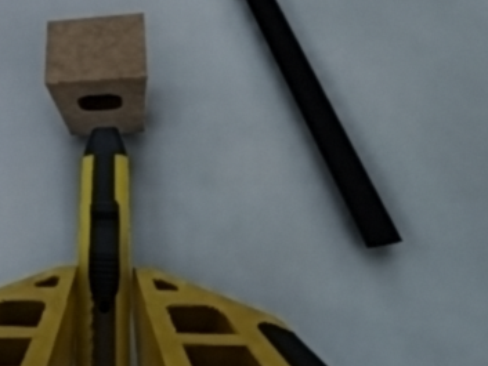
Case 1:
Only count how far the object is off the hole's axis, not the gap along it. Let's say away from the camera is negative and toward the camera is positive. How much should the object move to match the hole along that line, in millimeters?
-3 mm

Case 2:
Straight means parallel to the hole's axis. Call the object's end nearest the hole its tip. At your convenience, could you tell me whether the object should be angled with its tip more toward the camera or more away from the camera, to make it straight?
Toward

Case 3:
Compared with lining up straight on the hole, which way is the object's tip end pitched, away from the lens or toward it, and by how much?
Away from the lens, 3°

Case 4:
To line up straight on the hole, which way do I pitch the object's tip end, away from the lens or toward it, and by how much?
Toward the lens, 3°

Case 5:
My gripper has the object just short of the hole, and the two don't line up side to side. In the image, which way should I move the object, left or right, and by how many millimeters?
Left, 2 mm
